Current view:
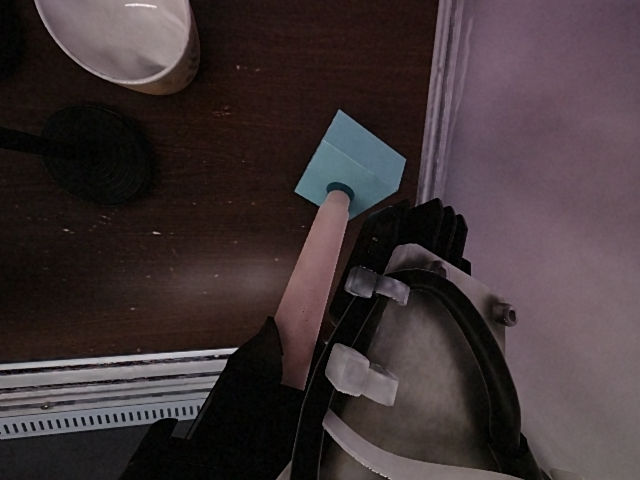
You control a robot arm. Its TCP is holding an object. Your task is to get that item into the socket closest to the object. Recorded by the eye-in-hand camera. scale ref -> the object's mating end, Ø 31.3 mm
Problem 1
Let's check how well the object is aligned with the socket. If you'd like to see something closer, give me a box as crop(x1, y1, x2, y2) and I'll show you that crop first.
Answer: crop(290, 160, 420, 290)
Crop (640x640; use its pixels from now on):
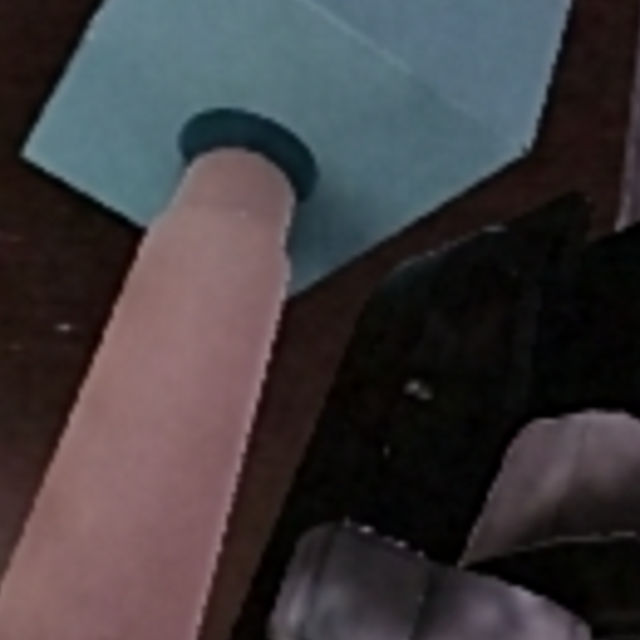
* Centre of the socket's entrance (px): (247, 161)
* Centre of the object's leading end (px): (239, 189)
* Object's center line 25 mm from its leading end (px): (211, 274)
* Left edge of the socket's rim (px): (179, 133)
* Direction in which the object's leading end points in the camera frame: [0.28, -0.81, 0.51]
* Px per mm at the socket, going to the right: 4.6
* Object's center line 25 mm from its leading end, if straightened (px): (201, 282)
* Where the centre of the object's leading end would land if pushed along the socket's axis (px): (246, 171)

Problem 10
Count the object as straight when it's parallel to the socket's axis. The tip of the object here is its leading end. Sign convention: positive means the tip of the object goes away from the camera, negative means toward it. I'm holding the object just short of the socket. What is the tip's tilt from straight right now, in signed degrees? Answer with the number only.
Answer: 10

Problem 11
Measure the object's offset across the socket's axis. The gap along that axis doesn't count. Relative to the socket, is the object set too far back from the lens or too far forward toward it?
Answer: Too far back from the lens, 3.4 mm.

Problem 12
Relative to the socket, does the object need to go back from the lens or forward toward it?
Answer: Forward toward the lens, 3.4 mm.

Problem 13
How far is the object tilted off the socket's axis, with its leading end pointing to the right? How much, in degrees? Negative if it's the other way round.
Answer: -3

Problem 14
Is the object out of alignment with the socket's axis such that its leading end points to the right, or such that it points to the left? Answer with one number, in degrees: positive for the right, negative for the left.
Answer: -3
